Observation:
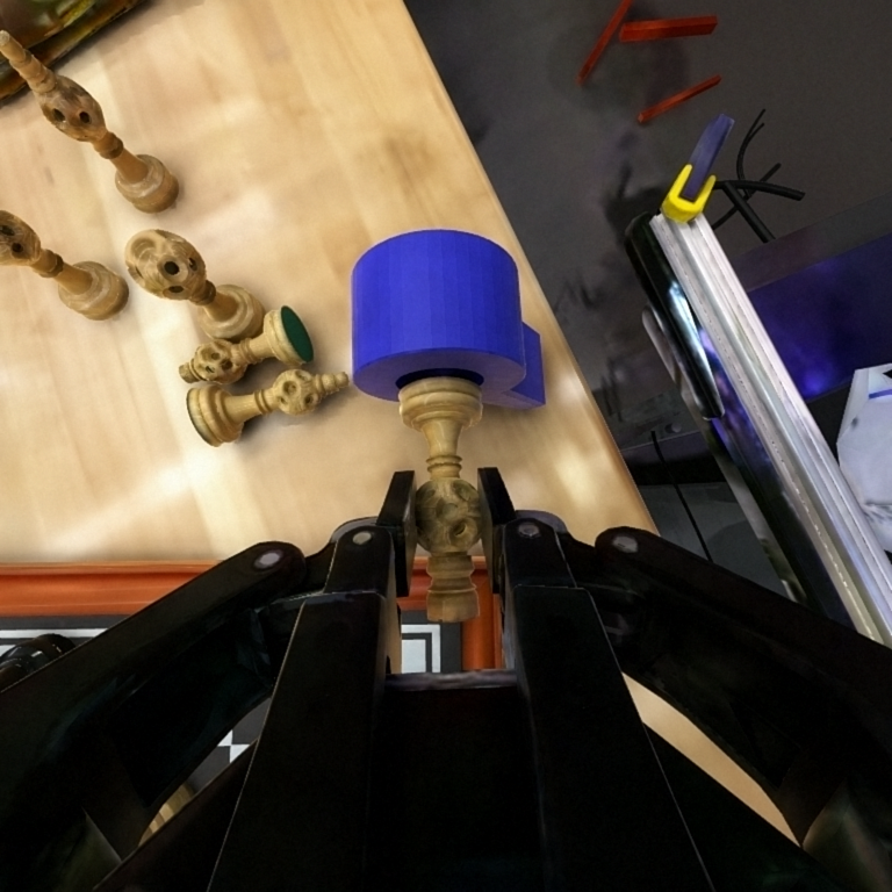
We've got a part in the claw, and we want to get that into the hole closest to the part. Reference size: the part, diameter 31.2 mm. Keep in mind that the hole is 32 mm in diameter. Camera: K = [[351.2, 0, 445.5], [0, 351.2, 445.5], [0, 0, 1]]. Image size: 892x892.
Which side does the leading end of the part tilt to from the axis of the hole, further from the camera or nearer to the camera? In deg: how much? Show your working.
If it were straight, the part would be seen about 75° from end-on
It's seen about 66° from end-on
Its back end leans 75 - 66 = 9° nearer to the camera, so its leading end points further from the camera
So: further, 9°
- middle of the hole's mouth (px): (439, 383)
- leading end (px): (440, 396)
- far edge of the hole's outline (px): (440, 395)
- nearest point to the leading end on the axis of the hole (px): (440, 393)
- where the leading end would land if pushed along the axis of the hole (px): (440, 386)
